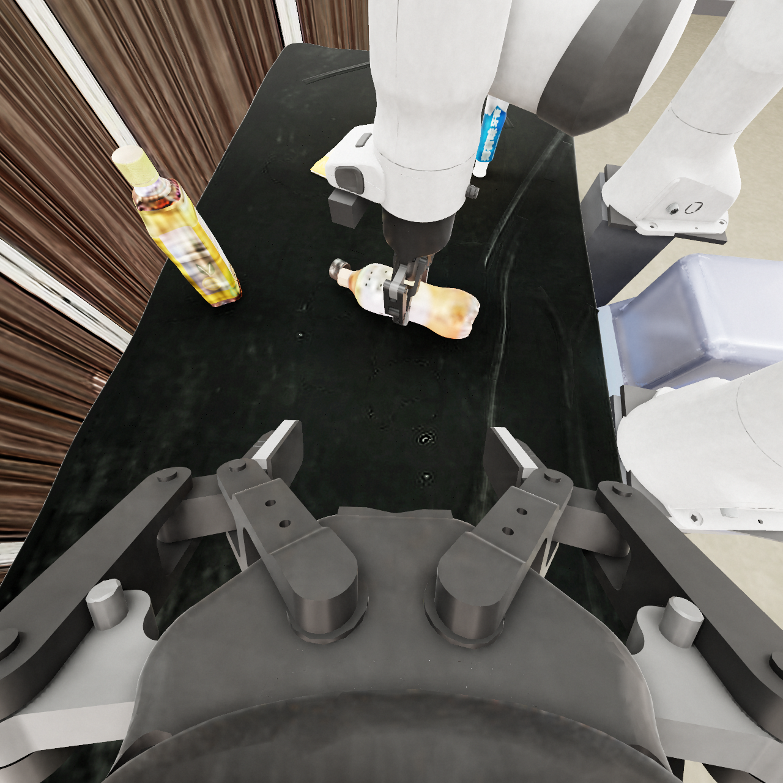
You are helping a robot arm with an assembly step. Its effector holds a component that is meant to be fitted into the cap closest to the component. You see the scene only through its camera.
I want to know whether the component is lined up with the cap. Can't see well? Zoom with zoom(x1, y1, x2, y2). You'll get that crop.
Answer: zoom(310, 240, 410, 340)
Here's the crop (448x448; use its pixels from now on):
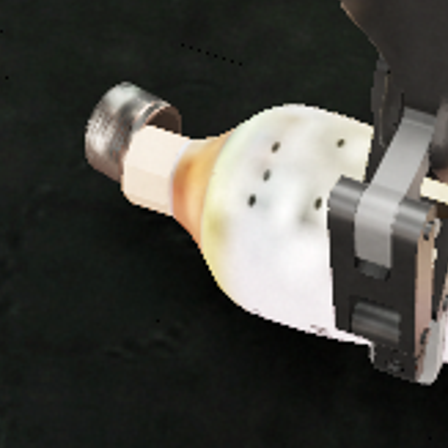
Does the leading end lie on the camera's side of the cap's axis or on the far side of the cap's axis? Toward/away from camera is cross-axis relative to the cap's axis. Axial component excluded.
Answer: Camera's side
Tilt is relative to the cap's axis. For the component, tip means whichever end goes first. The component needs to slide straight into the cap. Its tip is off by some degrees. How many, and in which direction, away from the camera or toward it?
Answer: 6 degrees, toward the camera.
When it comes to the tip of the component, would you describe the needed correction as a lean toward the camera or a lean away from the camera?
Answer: Away
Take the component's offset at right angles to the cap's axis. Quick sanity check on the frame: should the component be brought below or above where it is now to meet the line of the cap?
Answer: Above
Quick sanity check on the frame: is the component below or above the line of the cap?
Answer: Below
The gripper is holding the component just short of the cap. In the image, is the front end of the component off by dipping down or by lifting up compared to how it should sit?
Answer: down
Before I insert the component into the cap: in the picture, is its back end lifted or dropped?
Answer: Lifted
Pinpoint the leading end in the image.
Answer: (139, 163)
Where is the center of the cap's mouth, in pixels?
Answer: (155, 149)
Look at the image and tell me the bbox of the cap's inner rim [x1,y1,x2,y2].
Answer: [131, 111, 178, 186]
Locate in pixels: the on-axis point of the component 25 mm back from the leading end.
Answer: (207, 187)
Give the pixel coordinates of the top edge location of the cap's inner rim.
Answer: (172, 113)
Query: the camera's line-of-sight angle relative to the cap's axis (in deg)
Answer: 62
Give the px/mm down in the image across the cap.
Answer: 3.0
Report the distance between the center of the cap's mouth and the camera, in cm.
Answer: 51.8 cm
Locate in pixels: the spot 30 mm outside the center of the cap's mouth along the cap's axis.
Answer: (227, 189)
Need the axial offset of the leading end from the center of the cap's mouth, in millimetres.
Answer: 4.8
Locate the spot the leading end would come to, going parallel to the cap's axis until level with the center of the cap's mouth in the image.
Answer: (127, 157)
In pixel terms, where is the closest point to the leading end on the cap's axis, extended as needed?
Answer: (166, 156)
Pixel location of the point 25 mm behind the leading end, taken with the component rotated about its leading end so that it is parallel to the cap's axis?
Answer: (200, 197)
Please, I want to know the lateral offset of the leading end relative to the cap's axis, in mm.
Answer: 16.3
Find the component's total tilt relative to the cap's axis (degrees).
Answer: 11
